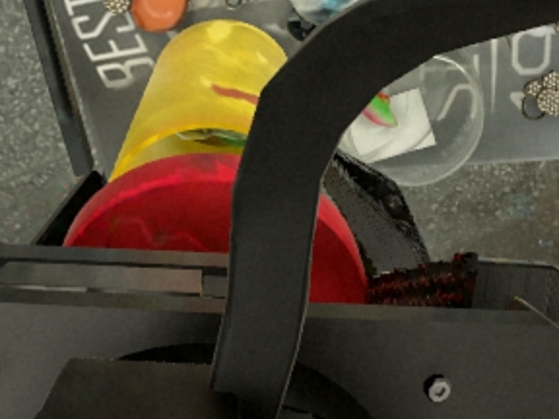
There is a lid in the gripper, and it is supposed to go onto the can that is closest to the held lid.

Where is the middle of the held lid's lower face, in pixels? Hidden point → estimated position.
(209, 292)
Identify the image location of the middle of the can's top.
(210, 225)
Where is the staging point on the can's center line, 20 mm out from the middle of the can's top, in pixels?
(208, 255)
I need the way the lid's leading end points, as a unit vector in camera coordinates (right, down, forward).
[0.03, -0.60, 0.80]
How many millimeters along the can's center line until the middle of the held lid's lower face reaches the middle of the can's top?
58 mm
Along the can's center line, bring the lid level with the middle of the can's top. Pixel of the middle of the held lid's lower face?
(215, 194)
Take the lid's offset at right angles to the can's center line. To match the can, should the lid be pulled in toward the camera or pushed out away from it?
Pushed out
